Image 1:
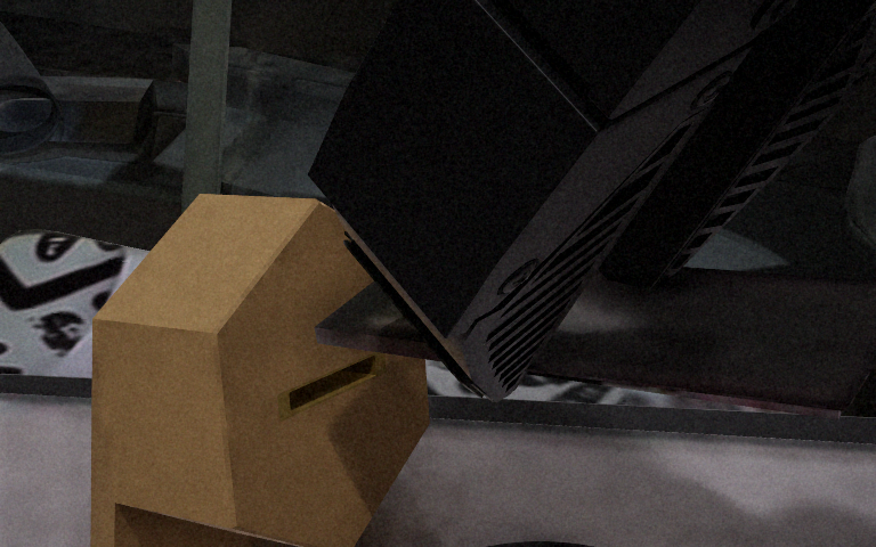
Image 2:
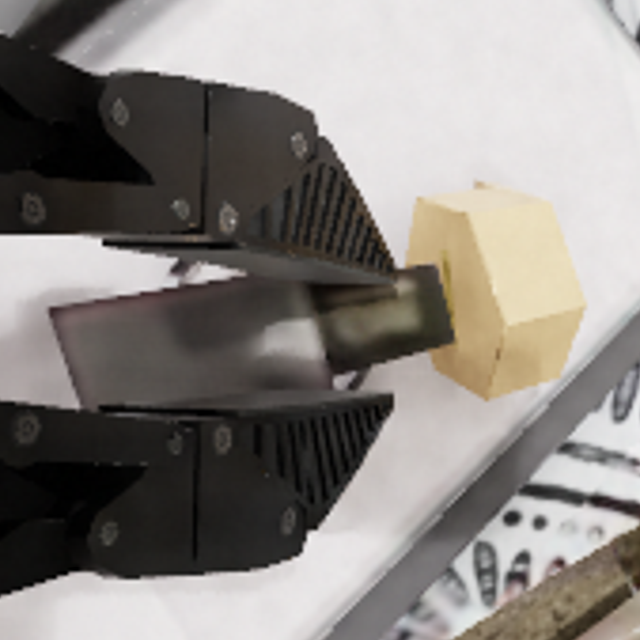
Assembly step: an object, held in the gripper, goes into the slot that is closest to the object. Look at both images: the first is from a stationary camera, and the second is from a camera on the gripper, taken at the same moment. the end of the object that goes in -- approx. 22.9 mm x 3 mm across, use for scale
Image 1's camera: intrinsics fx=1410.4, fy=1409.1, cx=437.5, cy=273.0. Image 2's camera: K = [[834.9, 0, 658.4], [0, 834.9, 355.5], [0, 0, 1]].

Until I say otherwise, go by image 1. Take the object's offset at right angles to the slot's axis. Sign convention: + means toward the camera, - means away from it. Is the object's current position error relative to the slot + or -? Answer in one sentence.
The error is +.
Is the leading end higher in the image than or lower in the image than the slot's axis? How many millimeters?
13.1 mm higher
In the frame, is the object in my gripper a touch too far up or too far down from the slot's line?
up
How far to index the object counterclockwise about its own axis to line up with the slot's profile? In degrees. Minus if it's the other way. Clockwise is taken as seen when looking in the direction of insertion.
-11
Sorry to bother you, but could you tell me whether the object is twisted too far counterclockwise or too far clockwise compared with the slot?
Counterclockwise
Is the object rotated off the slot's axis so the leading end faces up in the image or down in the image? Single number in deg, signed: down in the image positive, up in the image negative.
+1
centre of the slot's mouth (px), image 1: (334, 383)
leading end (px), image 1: (350, 305)
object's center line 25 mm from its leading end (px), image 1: (481, 316)
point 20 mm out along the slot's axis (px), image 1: (431, 396)
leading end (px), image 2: (446, 302)
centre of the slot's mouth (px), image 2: (449, 298)
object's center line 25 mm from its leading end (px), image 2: (357, 322)
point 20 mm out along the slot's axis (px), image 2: (383, 313)
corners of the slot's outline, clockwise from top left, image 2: (442, 258), (448, 260), (456, 338), (450, 335)
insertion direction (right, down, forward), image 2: [0.76, -0.24, 0.61]
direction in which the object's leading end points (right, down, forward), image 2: [0.75, -0.25, 0.61]
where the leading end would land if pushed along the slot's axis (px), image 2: (474, 296)
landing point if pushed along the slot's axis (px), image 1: (310, 301)
